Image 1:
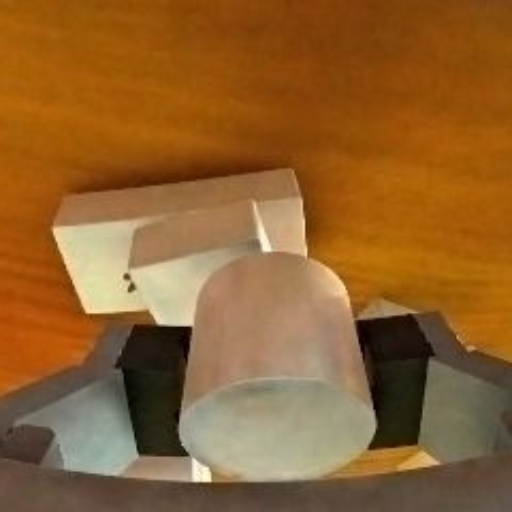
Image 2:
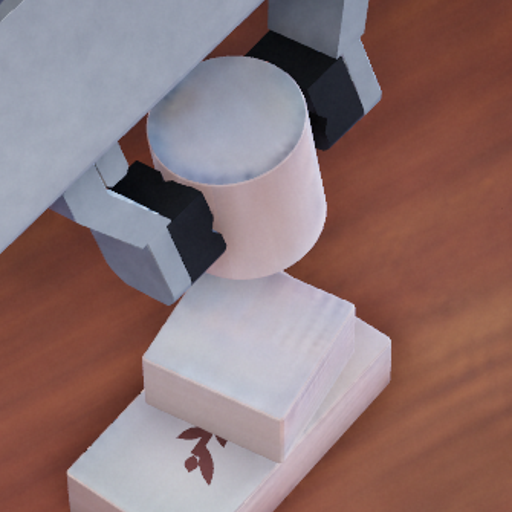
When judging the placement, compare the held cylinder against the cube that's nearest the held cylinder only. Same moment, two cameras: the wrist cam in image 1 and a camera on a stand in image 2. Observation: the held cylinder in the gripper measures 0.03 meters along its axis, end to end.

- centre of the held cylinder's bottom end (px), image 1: (272, 311)
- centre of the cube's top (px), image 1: (213, 302)
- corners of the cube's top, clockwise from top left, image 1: (124, 269), (259, 236), (293, 327), (175, 355)
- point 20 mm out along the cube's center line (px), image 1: (216, 372)
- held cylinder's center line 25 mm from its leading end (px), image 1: (276, 414)
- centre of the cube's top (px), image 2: (249, 330)
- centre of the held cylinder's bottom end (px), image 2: (248, 215)
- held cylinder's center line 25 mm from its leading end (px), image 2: (229, 135)
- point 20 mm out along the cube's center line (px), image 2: (247, 268)
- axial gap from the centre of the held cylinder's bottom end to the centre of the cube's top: 14.4 mm
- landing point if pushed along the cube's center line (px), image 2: (249, 261)
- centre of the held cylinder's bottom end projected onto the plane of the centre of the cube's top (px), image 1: (264, 263)
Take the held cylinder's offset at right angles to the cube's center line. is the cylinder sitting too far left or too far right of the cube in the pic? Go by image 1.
too far right
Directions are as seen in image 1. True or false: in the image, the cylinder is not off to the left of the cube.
True
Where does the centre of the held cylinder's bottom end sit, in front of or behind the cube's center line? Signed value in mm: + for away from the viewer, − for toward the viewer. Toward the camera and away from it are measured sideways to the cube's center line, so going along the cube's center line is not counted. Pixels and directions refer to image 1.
-10.4
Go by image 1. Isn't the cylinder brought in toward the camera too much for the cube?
Yes
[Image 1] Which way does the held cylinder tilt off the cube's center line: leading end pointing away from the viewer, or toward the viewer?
away
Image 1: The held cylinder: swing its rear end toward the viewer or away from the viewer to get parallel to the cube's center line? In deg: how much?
away, 5°
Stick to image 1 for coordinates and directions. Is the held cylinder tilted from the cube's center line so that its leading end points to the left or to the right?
right
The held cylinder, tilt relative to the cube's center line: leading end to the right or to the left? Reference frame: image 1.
right
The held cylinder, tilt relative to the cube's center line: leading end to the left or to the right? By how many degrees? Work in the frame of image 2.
right, 7°
